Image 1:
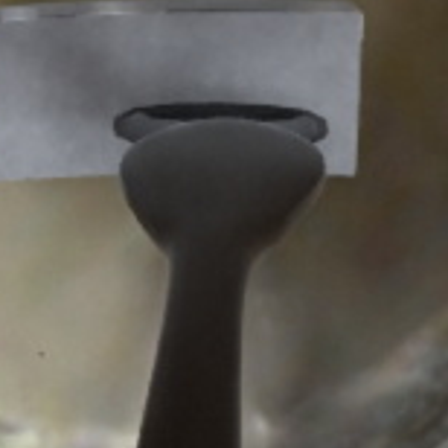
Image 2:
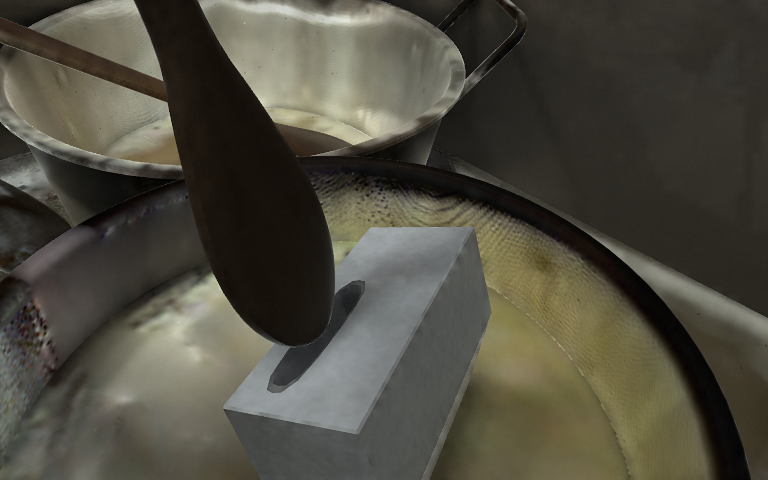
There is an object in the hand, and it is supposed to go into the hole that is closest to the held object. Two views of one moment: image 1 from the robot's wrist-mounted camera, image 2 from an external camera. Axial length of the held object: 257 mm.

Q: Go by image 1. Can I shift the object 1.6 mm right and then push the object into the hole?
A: No. That move goes the wrong way. Swing the object's back end 5° toward the top of the picture, pivoting on its leading end. Shift the object 1.6 mm left. Then push it straight in.
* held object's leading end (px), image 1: [227, 126]
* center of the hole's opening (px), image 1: [220, 125]
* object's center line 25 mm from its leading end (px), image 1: [224, 162]
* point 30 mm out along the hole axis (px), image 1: [217, 155]
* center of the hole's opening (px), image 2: [321, 330]
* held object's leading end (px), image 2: [317, 333]
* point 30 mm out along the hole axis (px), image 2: [282, 230]
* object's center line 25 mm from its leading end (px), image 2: [278, 250]
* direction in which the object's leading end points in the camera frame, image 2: [0.32, 0.85, 0.41]
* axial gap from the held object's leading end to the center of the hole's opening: 0.2 mm
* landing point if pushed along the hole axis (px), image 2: [317, 334]
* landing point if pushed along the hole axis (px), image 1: [227, 126]
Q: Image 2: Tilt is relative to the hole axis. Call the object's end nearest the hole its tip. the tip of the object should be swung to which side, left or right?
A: left
